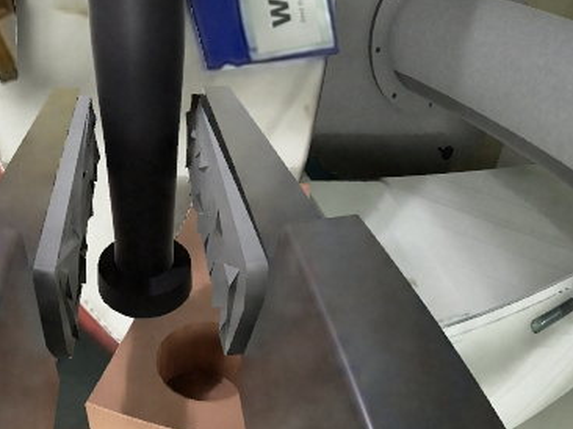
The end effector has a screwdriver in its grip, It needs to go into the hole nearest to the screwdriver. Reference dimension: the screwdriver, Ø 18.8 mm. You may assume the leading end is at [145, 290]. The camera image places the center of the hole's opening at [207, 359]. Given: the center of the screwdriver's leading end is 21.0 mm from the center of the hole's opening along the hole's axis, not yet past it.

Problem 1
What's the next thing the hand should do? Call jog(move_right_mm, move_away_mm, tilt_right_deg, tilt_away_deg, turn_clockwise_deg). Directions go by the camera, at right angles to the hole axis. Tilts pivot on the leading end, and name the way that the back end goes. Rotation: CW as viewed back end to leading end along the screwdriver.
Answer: jog(14.8, -2.2, 1, 1, 0)
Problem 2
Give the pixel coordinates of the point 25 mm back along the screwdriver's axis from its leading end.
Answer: [142, 192]
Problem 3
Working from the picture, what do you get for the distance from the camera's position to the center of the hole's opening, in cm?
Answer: 10.5 cm
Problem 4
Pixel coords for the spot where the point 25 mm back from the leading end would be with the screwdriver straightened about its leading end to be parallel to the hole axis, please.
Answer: [145, 190]
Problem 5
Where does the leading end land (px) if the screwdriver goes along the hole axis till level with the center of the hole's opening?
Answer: [144, 347]
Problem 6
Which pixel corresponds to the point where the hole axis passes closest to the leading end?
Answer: [218, 301]
